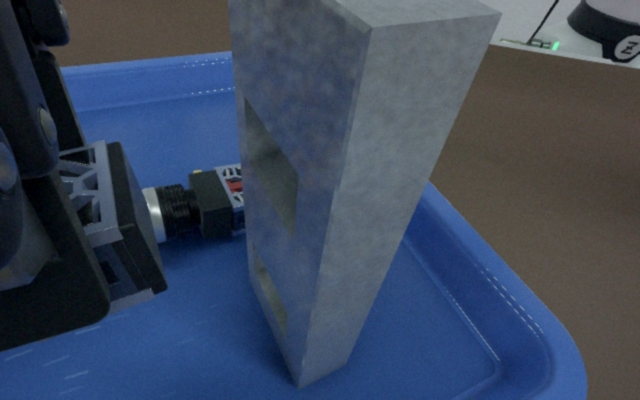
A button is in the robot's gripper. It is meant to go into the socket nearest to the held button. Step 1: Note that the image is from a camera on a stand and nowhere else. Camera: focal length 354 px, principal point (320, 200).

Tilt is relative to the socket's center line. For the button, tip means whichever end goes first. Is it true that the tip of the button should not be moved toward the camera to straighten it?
Yes

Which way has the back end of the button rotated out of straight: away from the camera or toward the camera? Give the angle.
Away from the camera, 2°

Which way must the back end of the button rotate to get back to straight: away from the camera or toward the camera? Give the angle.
Toward the camera, 2°

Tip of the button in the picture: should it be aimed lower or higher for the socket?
lower

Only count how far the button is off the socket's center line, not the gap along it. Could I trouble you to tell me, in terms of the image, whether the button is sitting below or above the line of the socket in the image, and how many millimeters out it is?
Below, 2.7 mm

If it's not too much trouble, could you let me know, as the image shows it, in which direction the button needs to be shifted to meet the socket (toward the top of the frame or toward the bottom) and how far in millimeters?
Toward the top of the frame, 2.7 mm
